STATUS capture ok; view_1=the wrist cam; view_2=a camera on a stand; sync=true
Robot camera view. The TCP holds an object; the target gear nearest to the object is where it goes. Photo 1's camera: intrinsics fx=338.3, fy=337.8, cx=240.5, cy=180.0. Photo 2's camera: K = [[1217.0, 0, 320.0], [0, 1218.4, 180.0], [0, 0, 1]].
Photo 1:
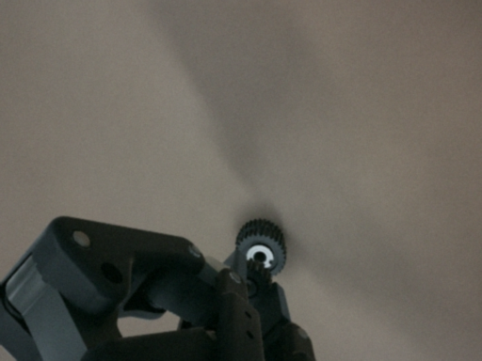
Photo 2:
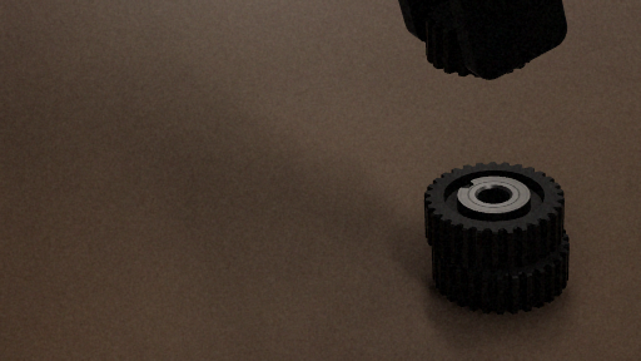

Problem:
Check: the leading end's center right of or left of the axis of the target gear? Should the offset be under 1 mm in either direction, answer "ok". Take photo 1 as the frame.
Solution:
Left

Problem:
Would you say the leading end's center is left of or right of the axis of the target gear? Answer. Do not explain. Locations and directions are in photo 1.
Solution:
Left

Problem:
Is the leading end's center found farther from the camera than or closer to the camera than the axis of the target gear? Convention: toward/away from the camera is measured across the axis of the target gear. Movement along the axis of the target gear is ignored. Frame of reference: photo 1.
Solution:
Closer
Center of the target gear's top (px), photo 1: x=259, y=257
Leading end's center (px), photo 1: x=250, y=277
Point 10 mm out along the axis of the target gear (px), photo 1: x=257, y=265
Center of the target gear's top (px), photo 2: x=493, y=194
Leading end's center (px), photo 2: x=479, y=55
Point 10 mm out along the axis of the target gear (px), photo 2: x=493, y=156
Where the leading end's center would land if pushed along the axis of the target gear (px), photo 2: x=481, y=218
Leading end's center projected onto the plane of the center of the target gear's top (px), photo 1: x=259, y=241
